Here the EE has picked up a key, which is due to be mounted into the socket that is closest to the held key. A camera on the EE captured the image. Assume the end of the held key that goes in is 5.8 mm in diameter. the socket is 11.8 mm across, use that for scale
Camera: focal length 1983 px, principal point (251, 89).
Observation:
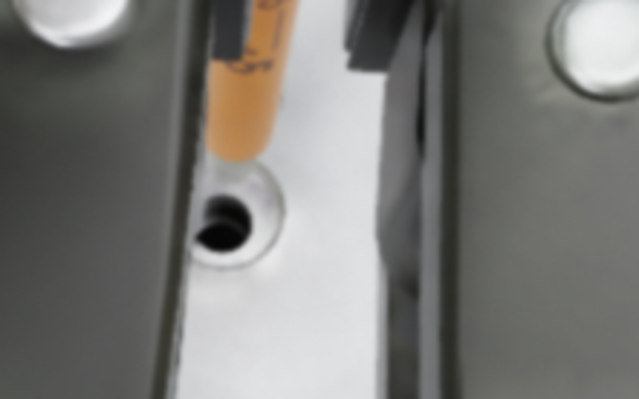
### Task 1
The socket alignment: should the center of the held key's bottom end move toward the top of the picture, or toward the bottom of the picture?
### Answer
down

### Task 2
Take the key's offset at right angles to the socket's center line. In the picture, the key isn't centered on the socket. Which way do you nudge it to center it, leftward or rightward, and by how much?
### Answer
Leftward, 0.6 mm

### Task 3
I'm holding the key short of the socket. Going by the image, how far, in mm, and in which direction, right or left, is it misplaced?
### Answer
0.6 mm, right

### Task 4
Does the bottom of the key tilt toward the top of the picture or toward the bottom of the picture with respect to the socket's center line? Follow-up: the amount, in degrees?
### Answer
down, 5°

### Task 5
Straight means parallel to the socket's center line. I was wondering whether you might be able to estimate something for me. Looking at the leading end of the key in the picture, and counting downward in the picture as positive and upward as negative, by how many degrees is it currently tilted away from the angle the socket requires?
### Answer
+5°
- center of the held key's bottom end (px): (230, 165)
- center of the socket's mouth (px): (224, 209)
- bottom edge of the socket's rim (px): (223, 265)
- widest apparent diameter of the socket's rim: 112 px
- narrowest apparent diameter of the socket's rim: 109 px
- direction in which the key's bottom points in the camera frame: [-0.06, 0.38, 0.92]
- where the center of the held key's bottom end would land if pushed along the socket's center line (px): (230, 168)
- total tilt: 5°
